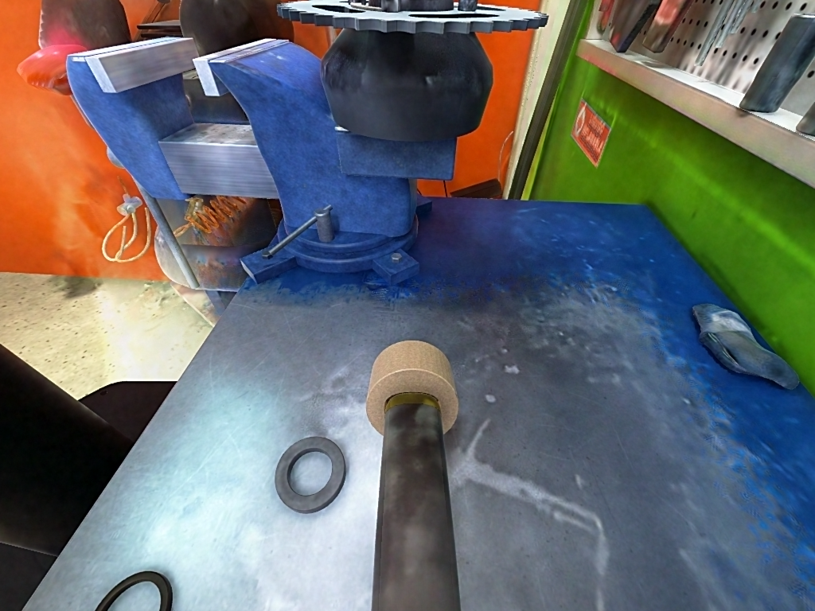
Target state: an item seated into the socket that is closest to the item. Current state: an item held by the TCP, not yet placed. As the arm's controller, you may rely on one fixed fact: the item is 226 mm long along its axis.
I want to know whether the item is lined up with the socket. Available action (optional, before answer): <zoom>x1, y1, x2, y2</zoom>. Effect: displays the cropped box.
<zoom>290, 331, 570, 611</zoom>
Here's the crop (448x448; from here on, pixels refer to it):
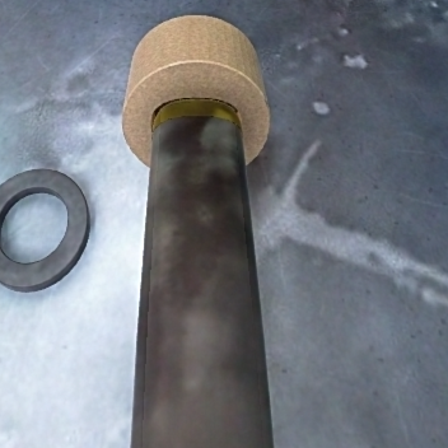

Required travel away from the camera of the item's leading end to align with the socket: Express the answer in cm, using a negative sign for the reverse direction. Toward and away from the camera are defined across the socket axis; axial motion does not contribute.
0.3

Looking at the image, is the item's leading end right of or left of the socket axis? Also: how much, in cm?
0.0 cm

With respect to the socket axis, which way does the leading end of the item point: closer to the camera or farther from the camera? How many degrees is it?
closer, 0.4 degrees

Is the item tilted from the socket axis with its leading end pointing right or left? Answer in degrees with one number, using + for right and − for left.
-0.1
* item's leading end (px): (196,119)
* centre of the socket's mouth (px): (196,124)
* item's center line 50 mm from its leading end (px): (200,244)
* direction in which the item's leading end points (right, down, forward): [0.00, -0.38, 0.93]
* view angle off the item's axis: 38.9 degrees

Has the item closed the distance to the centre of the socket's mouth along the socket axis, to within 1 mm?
yes
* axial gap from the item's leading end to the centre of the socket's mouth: 0.0 cm
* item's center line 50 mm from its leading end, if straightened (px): (199,243)
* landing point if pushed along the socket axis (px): (196,118)
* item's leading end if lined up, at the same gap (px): (196,125)
